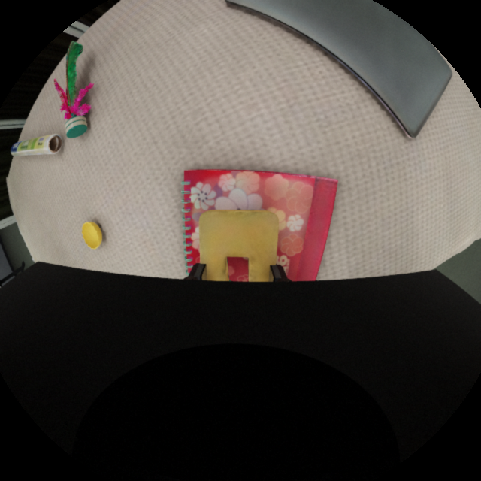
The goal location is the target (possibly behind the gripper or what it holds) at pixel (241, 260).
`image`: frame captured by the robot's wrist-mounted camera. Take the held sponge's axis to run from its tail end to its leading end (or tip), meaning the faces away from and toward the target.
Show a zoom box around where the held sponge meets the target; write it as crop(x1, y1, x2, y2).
crop(140, 100, 440, 400)
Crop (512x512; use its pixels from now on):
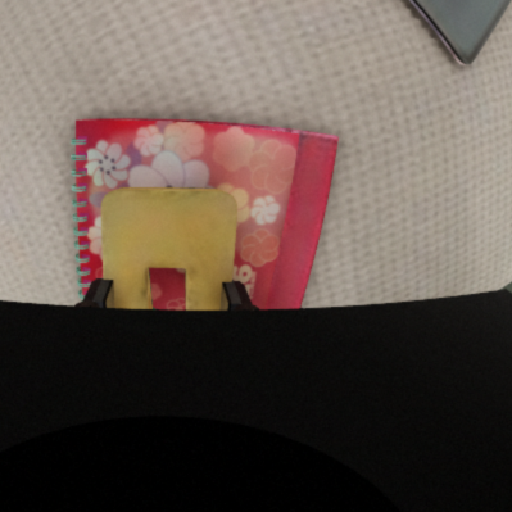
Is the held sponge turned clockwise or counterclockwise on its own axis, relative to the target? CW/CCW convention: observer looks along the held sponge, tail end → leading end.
counterclockwise
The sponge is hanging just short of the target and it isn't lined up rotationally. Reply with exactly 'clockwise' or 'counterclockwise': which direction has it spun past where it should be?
counterclockwise
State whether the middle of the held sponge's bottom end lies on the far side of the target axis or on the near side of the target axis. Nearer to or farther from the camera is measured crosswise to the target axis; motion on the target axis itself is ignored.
near side
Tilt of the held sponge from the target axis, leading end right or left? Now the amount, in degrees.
left, 5.0 deg
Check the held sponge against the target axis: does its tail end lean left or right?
right
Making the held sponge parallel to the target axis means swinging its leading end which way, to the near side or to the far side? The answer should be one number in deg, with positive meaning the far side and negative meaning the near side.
-11.5
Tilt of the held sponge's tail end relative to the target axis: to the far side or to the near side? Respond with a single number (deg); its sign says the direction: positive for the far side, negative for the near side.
-11.5
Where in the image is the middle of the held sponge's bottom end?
(168, 278)
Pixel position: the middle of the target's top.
(173, 273)
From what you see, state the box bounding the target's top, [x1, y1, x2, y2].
[75, 117, 299, 384]
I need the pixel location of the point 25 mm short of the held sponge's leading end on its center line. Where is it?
(168, 292)
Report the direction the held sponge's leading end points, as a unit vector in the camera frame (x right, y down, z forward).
[0.00, -0.21, 0.98]
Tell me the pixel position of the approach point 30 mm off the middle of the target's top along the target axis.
(167, 295)
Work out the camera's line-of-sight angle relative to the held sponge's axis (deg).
19.1 deg
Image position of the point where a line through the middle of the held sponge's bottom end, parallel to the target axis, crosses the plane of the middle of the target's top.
(174, 259)
